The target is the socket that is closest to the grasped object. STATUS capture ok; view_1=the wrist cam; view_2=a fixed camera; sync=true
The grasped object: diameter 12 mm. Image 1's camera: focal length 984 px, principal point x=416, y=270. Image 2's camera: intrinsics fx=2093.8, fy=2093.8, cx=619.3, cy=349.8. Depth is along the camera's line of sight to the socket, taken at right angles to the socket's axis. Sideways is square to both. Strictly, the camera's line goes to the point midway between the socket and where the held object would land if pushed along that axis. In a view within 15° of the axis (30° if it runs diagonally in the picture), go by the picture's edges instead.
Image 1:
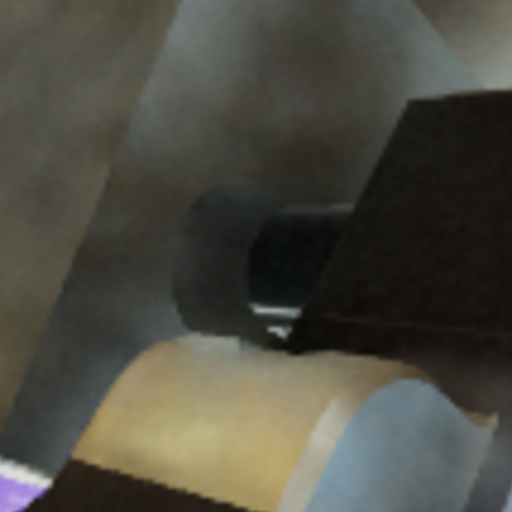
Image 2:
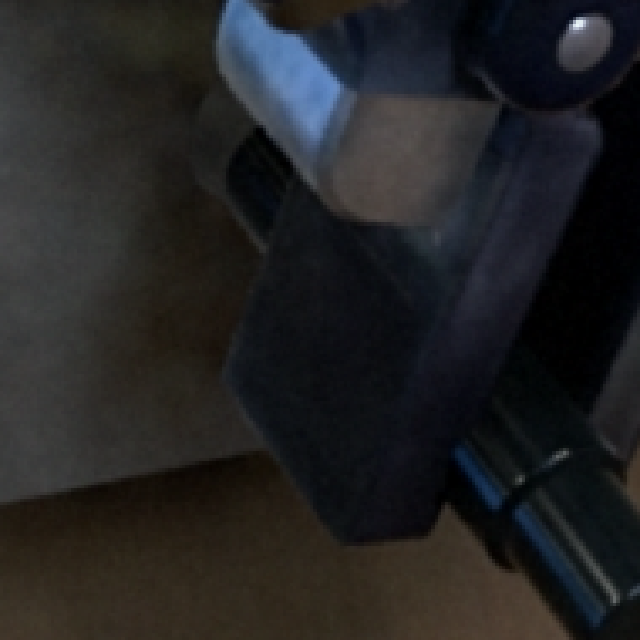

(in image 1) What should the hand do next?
It's lined up and straight, so guide it straight in.
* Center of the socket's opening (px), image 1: x=240, y=268
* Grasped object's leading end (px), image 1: x=291, y=272
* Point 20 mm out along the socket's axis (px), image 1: x=415, y=276
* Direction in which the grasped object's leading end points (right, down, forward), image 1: [-0.81, -0.03, 0.59]
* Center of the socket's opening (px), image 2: x=278, y=127
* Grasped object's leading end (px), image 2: x=288, y=166
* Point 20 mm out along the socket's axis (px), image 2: x=384, y=265
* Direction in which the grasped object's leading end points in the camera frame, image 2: [-0.53, -0.61, 0.58]
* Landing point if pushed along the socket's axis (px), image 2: x=262, y=133
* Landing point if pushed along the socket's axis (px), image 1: x=251, y=270
